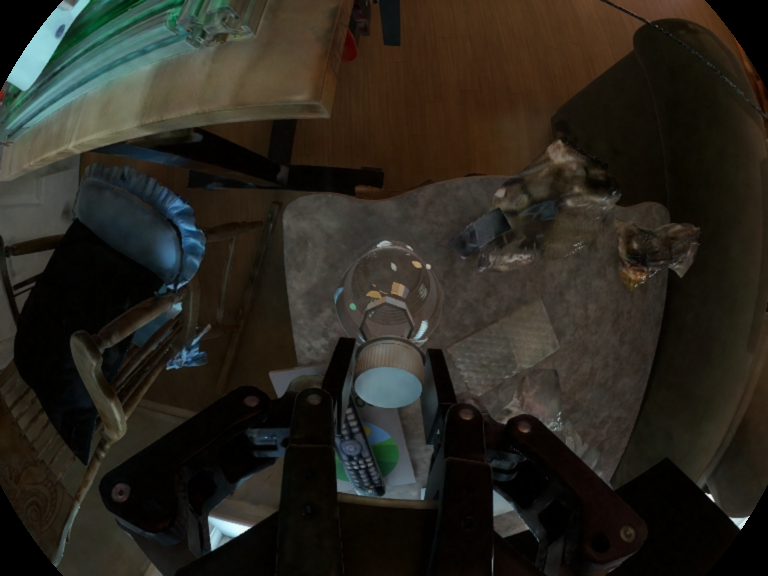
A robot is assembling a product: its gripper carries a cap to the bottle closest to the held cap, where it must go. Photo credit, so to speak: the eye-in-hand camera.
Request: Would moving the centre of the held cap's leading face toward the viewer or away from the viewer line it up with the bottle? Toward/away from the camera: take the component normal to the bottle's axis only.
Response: Toward
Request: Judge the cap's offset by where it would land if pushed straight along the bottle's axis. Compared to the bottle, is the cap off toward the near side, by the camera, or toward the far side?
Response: Toward the far side, 11.9 mm.
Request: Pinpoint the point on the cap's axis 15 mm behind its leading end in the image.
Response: (388,388)
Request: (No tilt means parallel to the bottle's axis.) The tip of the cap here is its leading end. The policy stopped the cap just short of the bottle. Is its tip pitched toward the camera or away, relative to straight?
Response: Its tip is pitched toward the camera.
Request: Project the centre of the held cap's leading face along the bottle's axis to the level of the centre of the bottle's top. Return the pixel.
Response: (390,353)
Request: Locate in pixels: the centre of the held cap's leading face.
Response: (390,361)
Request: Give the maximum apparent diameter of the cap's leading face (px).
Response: 71 px
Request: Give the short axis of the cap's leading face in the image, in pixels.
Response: 48 px
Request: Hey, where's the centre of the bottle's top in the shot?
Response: (386,328)
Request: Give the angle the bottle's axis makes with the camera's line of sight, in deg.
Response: 19°
